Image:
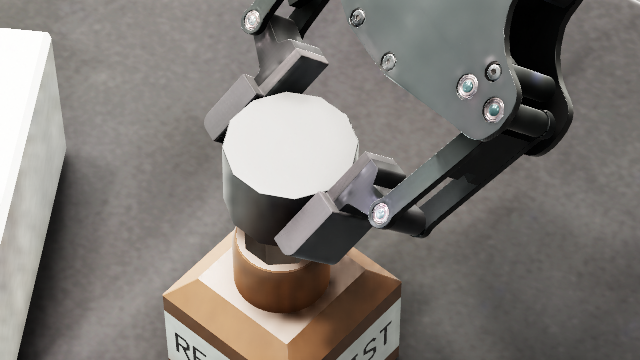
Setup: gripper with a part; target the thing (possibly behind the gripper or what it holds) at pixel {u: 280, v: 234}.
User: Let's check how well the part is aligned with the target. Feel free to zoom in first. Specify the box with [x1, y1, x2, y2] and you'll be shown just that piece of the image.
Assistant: [160, 80, 390, 310]
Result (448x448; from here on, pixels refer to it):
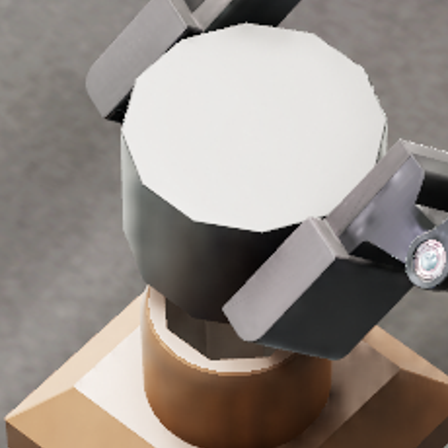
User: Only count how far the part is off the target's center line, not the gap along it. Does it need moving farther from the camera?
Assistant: No.
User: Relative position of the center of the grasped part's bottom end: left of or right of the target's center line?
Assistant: right
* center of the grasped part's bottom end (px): (253,224)
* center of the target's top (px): (235,301)
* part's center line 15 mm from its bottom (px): (254,157)
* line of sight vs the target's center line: 36°
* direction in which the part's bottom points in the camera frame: [-0.02, 0.60, 0.80]
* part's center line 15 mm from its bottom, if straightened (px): (251,157)
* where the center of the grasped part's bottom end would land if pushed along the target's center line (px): (253,242)
